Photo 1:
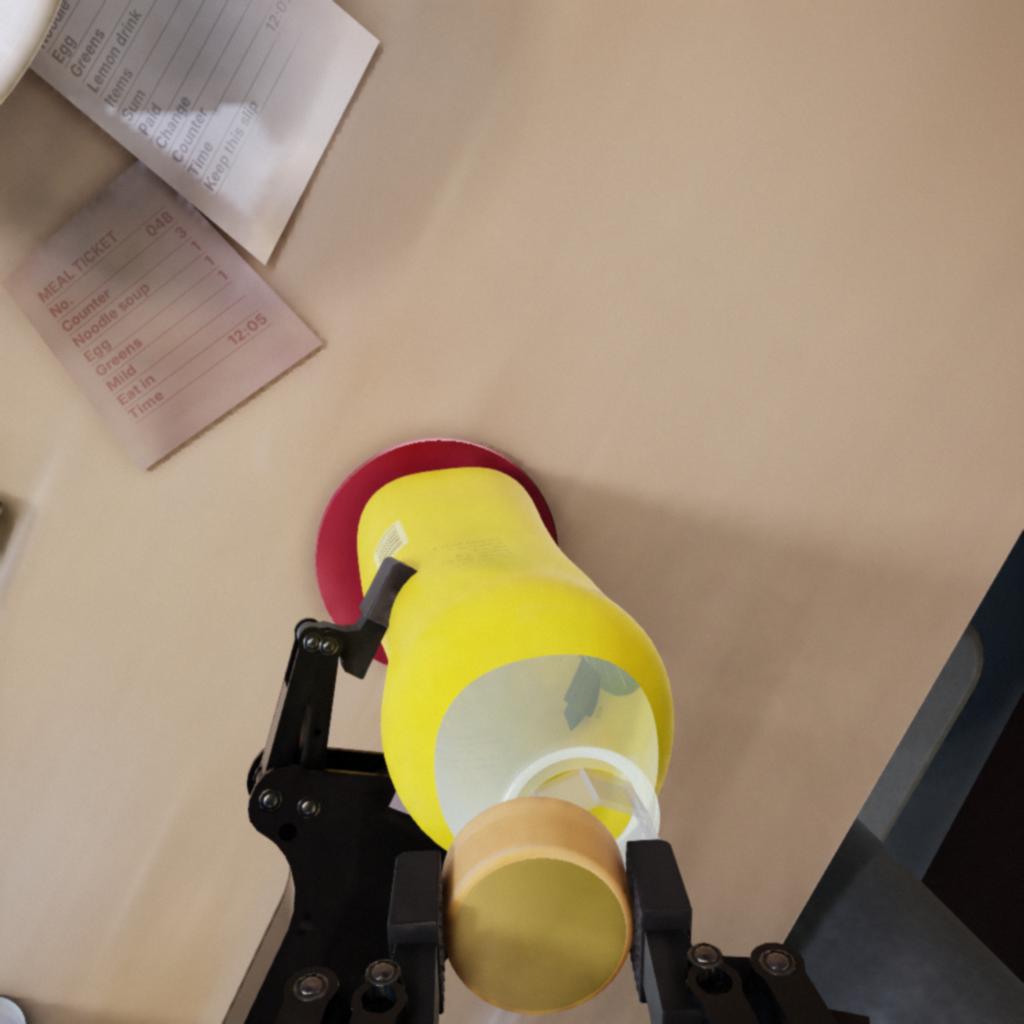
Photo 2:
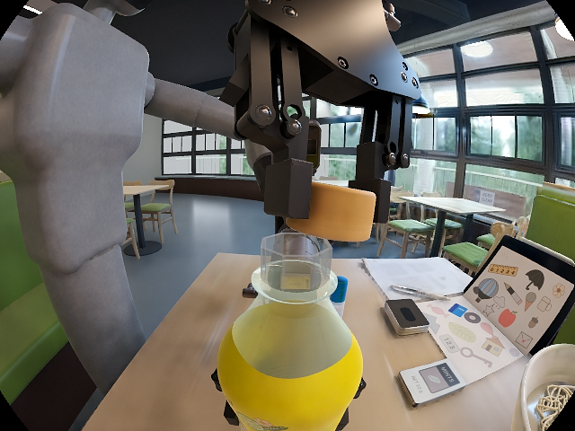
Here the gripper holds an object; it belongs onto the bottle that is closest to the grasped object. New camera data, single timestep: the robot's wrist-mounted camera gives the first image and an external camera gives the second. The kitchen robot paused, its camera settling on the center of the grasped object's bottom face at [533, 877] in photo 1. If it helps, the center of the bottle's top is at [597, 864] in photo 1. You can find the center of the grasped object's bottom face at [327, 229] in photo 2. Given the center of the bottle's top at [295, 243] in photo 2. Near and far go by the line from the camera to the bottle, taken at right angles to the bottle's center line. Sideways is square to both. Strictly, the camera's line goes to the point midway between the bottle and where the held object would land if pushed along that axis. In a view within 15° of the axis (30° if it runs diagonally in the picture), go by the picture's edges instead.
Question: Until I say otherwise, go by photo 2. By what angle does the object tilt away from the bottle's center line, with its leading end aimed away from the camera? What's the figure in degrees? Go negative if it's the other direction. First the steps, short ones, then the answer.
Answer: Leading end at [327, 229]
10 mm back along its center line: [332, 203]
If it were straight, that would be at [329, 203]
The difference has a component of 0.4 px away from the camera
At about 0.5 px/mm, that's 0.4 / 0.5 = 0.8 mm
Its rear end leans asin(0.8 / 10) = 5° that way, so its leading end points towards the camera
Answer: -5
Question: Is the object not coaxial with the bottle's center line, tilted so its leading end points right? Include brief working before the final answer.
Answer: Leading end at [327, 229]
10 mm back along its center line: [332, 203]
If it were straight, that would be at [329, 203]
The difference has a component of 3.0 px right
At about 2.76 px/mm, that's 3.0 / 2.76 = 1.1 mm
Its rear end leans asin(1.1 / 10) = 6° that way, so its leading end points left
Answer: No
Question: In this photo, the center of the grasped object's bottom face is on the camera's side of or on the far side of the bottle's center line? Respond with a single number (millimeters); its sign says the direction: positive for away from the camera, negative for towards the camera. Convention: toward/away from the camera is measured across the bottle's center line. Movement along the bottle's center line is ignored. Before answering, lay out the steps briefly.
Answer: Photo 2: leading end at [327, 229], bottle at [295, 243]
Photo 1: leading end at [533, 877], bottle at [597, 864]
Let g be the gap along the axis, d the offset away from photo 2's camera, and s the offset to the right in photo 2
s ≈ 11.1 mm
In photo 2 it looks 5.2 mm out along the axis: 0.94 g + 0.34 d - 0.02 s = 5.2
In photo 1 it looks -10.9 mm across the axis (right is positive): -0.83 d - 0.55 s = -10.9
Solving: g = 3.7 mm, d = 5.8 mm
Answer: +5.8
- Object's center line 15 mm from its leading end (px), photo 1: [539, 931]
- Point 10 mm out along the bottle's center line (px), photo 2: [297, 215]
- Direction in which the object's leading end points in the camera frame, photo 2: [-0.15, 0.98, 0.15]
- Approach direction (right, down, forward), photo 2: [-0.03, 0.97, 0.23]
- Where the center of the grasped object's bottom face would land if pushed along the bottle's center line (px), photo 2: [326, 239]
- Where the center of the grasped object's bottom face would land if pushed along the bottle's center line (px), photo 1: [528, 866]
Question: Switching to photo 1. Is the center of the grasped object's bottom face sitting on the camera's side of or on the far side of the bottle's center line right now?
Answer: Camera's side
